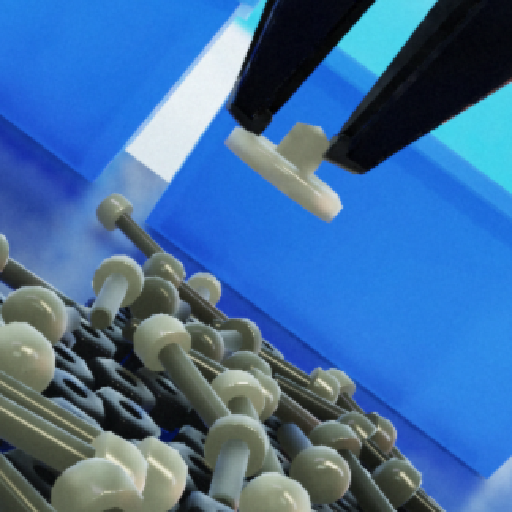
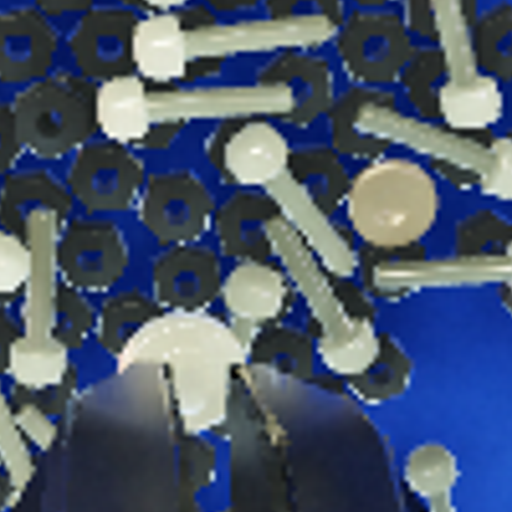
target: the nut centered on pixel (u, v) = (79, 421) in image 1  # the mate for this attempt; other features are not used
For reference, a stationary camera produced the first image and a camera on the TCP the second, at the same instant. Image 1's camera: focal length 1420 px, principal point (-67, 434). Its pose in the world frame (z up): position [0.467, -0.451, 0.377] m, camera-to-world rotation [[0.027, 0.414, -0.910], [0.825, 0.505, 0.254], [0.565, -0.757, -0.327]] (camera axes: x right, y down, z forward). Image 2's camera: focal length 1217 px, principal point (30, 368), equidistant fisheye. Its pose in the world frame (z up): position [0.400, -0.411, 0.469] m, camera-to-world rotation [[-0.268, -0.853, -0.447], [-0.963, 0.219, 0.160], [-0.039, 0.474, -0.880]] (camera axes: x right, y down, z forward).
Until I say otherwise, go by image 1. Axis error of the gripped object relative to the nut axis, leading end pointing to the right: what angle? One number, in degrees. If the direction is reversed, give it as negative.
-0.4
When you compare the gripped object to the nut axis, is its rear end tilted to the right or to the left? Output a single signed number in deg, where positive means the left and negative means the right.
-0.4
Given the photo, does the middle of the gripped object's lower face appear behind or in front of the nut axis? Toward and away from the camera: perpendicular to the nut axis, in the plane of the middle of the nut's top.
Behind
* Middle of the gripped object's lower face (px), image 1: (277, 182)
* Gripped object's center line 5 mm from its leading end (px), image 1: (315, 135)
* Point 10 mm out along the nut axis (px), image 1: (148, 333)
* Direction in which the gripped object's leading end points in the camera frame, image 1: [-0.57, 0.75, 0.34]
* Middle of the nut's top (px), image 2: (177, 212)
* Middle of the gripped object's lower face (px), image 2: (182, 369)
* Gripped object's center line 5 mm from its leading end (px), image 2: (186, 395)
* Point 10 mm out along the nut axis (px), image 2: (184, 247)
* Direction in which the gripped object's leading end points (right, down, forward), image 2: [0.05, -0.46, 0.89]
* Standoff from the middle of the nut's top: 26.3 mm
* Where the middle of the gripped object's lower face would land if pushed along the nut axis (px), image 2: (165, 257)
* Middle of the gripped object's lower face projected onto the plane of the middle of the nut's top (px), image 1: (94, 413)
